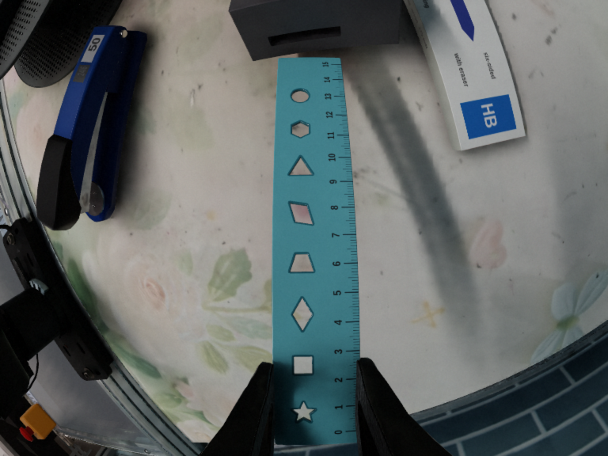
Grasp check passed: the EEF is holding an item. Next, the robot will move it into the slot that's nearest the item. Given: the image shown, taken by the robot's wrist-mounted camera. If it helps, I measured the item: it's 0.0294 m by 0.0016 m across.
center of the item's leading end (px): [309, 58]
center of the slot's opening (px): [304, 35]
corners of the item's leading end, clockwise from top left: [278, 57], [340, 57], [340, 59], [278, 60]
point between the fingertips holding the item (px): [316, 375]
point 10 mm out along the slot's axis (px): [305, 49]
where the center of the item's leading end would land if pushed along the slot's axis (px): [308, 47]

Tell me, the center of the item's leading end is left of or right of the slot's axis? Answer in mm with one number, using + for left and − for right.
-2

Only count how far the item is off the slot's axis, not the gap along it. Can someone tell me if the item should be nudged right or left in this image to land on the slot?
It should be nudged left.

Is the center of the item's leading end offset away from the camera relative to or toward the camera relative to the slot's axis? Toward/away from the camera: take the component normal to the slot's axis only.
away

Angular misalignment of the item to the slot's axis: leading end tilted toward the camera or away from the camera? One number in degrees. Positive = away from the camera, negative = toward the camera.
0

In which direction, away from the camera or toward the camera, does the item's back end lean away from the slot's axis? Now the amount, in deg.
0 deg

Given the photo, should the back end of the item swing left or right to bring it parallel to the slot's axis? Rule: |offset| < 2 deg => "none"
none

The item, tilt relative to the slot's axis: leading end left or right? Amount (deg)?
right, 1 deg

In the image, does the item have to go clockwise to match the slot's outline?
No.

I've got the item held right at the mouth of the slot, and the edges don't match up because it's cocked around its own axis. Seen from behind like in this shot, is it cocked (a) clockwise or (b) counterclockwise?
a

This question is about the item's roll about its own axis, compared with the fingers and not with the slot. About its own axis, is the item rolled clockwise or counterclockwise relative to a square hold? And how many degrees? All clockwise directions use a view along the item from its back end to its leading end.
clockwise, 1 deg
